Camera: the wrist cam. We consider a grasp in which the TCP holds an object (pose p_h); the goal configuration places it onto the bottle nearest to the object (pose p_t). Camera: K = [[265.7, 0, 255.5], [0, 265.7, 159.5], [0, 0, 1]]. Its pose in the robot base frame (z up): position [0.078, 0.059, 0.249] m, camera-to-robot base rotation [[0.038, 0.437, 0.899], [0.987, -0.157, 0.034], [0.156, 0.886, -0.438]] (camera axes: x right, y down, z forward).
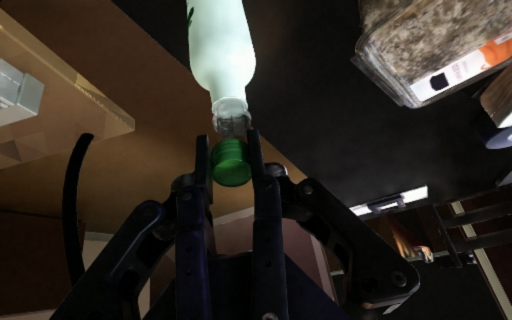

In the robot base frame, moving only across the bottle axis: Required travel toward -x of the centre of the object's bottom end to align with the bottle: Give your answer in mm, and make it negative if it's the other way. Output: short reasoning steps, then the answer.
Move to the right ≈ 3.0 mm, along [0.05, 1.00, 0.00]
Move away from the viewer ≈ -0.1 mm, along [1.00, -0.05, 0.00]
x: 3.0 × 0.05 + -0.1 × 1.0 = 0.1 mm
Answer: -0.1

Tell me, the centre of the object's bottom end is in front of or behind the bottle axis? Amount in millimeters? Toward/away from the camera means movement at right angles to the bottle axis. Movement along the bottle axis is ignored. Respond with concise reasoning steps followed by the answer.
Leading end at (231, 153), bottle at (235, 143)
Gap along the axis ≈ 6.9 mm
Pushed straight on, it lands at (230, 143)
Its miss has a component of 0.0 px away from the viewer
Scale that way ≈ 0.8 px/mm
Offset = 0.0 / 0.8 = 0.0 mm
Answer: 0.0 mm

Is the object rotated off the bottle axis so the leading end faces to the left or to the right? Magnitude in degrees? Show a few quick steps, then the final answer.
Leading end at (231, 153)
10 mm back along its center line: (232, 165)
If it were straight, that would be at (233, 167)
The difference has a component of 0.8 px to the left
At about 1.68 px/mm, that's 0.8 / 1.68 = 0.5 mm
Its back end leans asin(0.5 / 10) = 3° that way, so its leading end points to the right
Answer: right, 3 deg

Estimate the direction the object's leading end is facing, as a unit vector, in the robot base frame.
[0.29, 0.04, -0.96]

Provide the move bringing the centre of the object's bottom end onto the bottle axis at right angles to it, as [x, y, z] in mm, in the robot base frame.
[0.1, 3.0, 0.0]

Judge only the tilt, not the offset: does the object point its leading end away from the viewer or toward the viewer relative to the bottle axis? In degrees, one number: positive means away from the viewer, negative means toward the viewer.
17

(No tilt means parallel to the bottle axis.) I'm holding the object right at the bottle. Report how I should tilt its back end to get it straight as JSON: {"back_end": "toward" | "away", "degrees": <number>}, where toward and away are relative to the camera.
{"back_end": "away", "degrees": 17}

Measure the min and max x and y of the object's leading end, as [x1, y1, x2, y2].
[211, 137, 251, 167]
